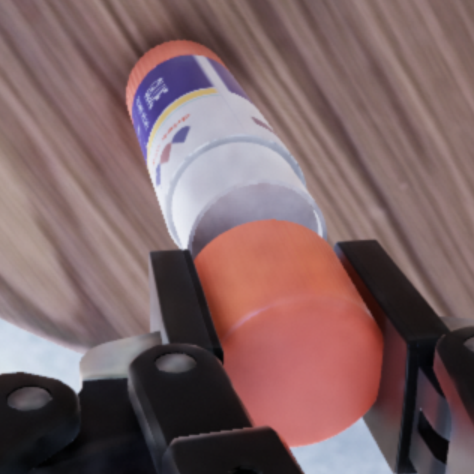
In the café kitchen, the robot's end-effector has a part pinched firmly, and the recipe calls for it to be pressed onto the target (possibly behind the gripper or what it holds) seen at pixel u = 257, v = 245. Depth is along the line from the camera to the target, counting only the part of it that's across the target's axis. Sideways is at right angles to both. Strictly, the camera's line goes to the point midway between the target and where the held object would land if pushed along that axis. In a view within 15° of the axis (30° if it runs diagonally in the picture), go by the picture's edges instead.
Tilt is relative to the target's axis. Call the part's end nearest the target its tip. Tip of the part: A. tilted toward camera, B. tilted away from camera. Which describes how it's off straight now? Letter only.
A

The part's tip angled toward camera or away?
toward

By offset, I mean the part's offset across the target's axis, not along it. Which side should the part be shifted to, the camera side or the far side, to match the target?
The camera side, 5.2 mm.

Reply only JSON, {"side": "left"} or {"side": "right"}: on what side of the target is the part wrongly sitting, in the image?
{"side": "left"}

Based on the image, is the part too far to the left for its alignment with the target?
Yes
